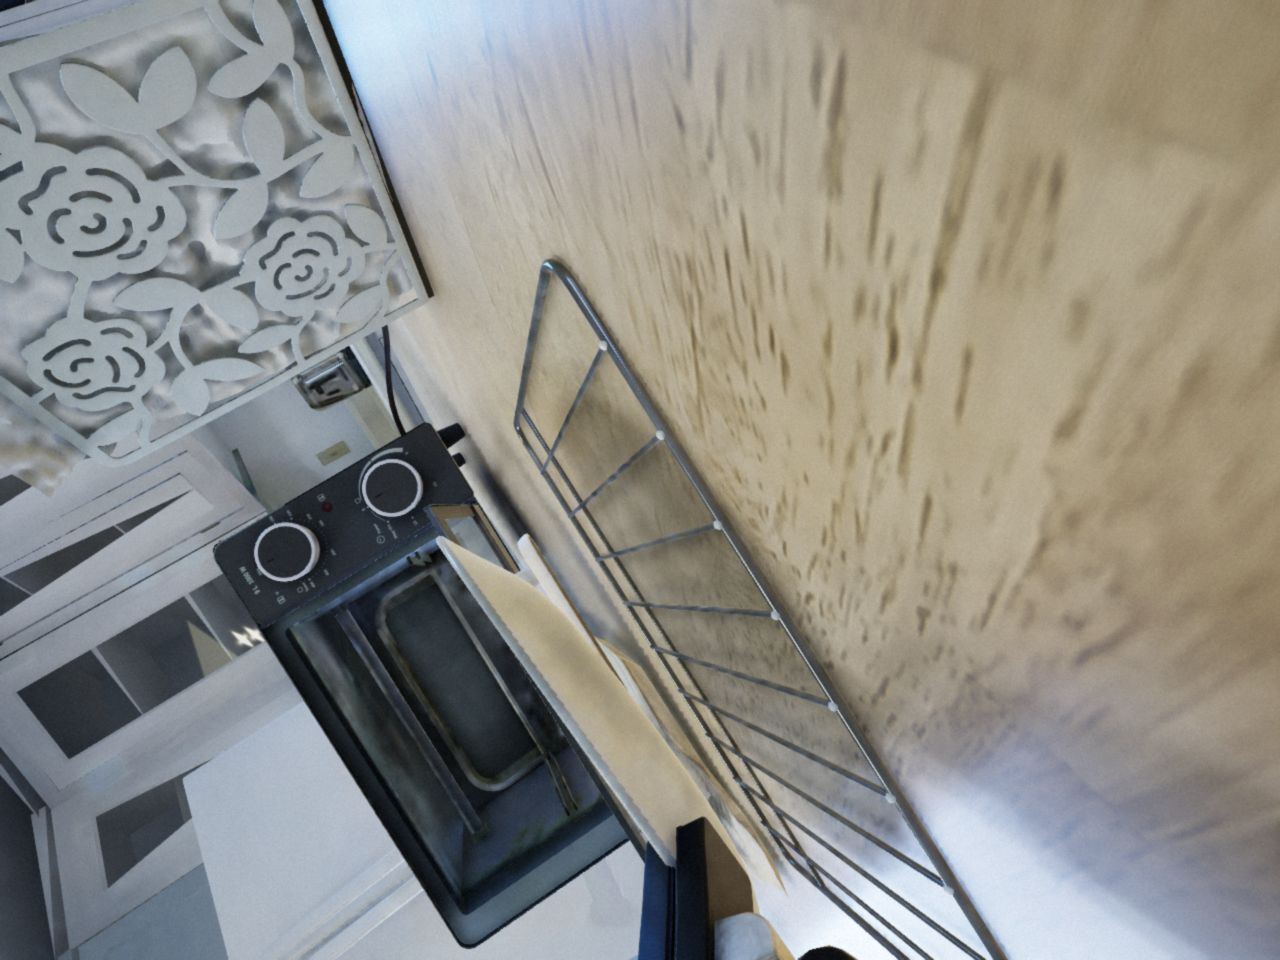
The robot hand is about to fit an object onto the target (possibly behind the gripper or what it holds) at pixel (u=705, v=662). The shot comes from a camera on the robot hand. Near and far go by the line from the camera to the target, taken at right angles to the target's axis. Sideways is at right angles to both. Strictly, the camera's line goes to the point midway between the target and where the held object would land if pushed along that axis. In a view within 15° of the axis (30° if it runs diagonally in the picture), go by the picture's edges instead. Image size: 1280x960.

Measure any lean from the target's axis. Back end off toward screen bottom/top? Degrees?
Toward screen bottom, 3°
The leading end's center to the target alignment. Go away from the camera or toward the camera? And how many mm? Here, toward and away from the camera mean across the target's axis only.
Away, 9.1 mm
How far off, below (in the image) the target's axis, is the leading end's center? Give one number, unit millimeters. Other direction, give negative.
1.9
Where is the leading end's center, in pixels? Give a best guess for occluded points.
[636, 720]
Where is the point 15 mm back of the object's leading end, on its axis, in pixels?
[599, 750]
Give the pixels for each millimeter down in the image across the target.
3.0
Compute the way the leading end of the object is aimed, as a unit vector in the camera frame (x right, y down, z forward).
[0.78, -0.57, 0.26]
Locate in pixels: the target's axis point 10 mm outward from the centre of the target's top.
[682, 679]
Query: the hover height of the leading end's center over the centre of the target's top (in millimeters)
31.5 mm
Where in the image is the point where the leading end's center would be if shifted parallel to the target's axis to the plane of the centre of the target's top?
[713, 664]
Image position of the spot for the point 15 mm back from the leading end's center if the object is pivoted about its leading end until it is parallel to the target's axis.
[597, 748]
